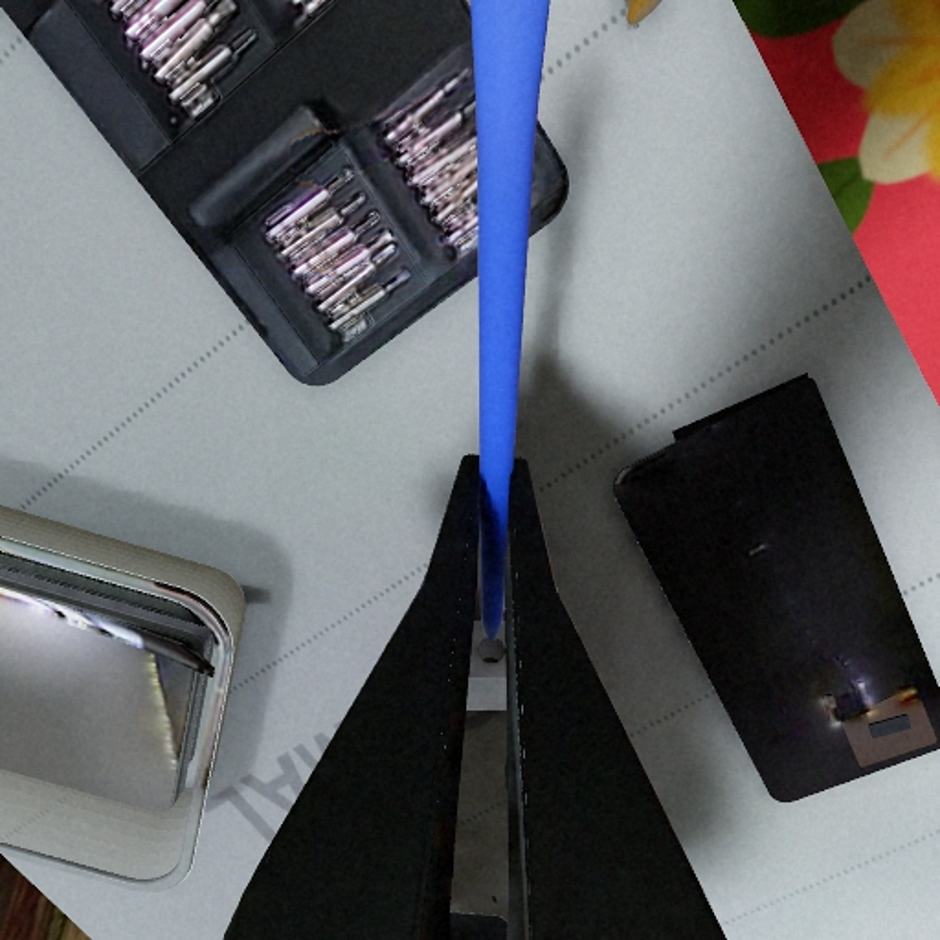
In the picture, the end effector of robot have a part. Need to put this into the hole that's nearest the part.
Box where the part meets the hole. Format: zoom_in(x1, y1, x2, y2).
zoom_in(400, 510, 590, 700)
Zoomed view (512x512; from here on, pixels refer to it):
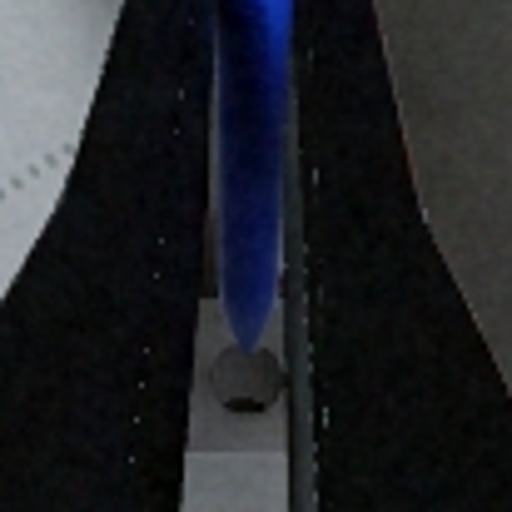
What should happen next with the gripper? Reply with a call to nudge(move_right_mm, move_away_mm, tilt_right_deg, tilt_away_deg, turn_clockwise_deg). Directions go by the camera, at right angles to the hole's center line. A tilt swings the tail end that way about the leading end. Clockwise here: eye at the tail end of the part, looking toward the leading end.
nudge(0.1, -0.2, 0, 0, 0)
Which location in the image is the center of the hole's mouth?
(246, 377)
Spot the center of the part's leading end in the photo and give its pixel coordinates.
(246, 346)
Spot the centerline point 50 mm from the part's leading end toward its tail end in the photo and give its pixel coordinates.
(254, 91)
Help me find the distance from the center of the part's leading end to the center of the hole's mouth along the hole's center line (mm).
7.8 mm
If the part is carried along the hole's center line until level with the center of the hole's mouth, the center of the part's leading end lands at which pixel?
(245, 375)
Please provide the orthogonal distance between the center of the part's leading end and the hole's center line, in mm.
0.3 mm
